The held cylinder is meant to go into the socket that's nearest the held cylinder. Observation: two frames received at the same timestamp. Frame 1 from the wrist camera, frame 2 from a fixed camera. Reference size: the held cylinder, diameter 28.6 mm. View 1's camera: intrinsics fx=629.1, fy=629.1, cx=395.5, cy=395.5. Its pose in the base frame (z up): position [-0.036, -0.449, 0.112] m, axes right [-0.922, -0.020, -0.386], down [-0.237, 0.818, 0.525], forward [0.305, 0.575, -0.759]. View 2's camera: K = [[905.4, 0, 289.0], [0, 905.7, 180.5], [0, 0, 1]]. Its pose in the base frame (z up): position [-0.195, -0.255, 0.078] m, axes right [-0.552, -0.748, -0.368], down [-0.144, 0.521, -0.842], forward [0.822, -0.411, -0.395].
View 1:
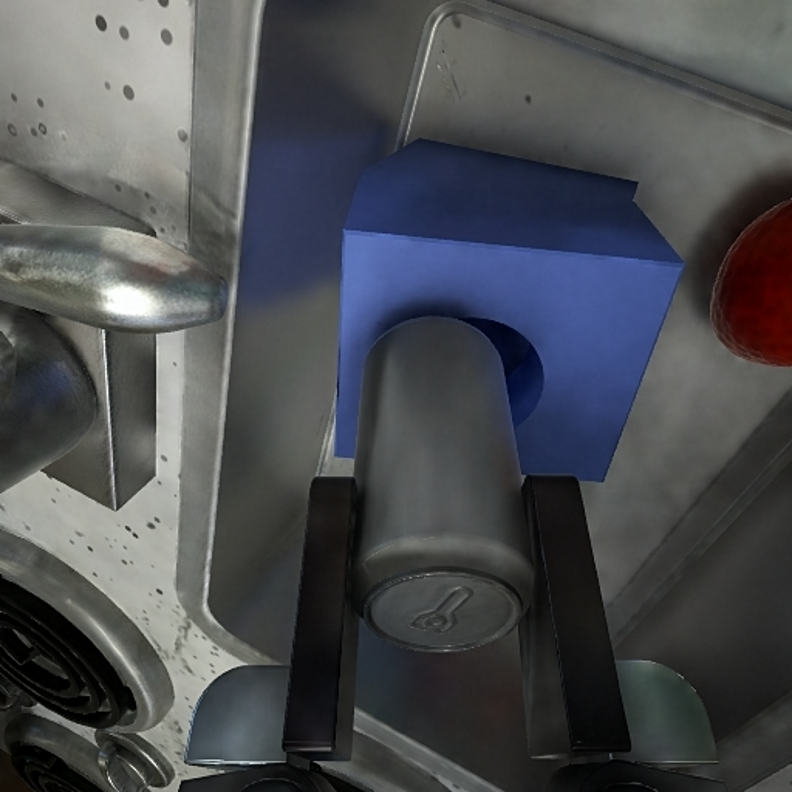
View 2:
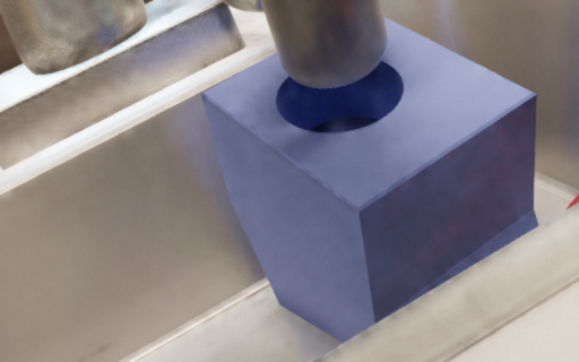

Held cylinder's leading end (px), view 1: [432, 369]
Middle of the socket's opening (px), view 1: [467, 384]
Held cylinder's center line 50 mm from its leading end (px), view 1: [440, 588]
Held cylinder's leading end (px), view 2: [334, 53]
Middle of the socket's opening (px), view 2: [339, 92]
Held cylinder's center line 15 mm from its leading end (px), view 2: [322, 7]
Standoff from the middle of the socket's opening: 5 mm
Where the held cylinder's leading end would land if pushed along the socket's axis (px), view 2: [337, 68]
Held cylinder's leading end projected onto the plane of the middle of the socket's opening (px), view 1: [432, 356]
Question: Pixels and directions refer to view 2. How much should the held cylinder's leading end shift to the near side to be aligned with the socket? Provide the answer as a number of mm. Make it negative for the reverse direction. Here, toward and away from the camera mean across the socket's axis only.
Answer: 11
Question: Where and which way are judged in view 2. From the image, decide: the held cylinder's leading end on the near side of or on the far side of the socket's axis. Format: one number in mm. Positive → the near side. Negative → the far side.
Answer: -11
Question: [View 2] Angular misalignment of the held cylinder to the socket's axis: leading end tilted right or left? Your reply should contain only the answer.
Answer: Right
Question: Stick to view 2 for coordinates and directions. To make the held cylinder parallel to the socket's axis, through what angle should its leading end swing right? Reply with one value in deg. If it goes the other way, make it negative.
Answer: -5
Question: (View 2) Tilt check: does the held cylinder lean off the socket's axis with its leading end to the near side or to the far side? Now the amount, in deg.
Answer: Far side, 6°
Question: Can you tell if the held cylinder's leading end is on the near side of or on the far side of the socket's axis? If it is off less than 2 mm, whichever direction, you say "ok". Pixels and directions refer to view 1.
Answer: Near side
